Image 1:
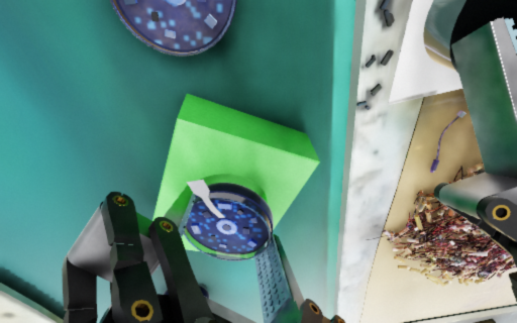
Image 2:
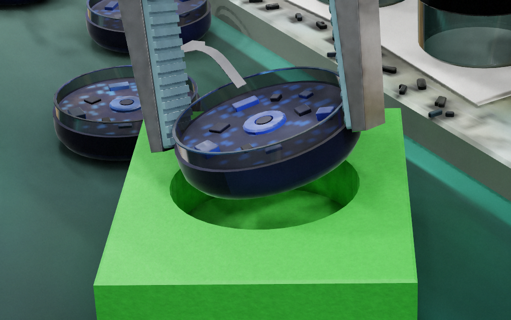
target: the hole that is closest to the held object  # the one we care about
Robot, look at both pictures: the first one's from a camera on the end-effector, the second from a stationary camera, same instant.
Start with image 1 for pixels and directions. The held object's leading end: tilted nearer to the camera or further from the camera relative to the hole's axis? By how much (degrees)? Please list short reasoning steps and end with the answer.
Leading end at (231, 212)
30 mm back along its center line: (221, 244)
If it were straight, that would be at (231, 246)
The difference has a component of 1.5 px nearer to the camera
At about 0.88 px/mm, that's 1.5 / 0.88 = 1.7 mm
Its back end leans asin(1.7 / 30) = 3° that way, so its leading end points further from the camera
So: further, 3 degrees
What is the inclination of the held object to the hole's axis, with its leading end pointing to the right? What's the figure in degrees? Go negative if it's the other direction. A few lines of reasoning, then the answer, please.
Leading end at (231, 212)
30 mm back along its center line: (221, 244)
If it were straight, that would be at (231, 246)
The difference has a component of 9.6 px to the left
At about 1.51 px/mm, that's 9.6 / 1.51 = 6.4 mm
Its back end leans asin(6.4 / 30) = 12° that way, so its leading end points to the right
So: 12
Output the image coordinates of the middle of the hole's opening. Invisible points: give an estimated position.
(225, 206)
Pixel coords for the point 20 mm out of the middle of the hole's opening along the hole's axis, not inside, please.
(224, 226)
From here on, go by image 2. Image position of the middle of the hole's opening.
(264, 183)
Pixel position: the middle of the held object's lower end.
(275, 158)
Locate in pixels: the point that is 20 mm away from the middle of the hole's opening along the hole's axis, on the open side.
(262, 131)
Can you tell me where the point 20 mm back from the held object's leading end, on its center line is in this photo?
(260, 108)
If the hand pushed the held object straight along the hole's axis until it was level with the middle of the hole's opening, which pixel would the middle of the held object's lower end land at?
(276, 178)
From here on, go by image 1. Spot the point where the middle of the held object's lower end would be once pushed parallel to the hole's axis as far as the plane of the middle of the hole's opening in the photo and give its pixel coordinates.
(231, 204)
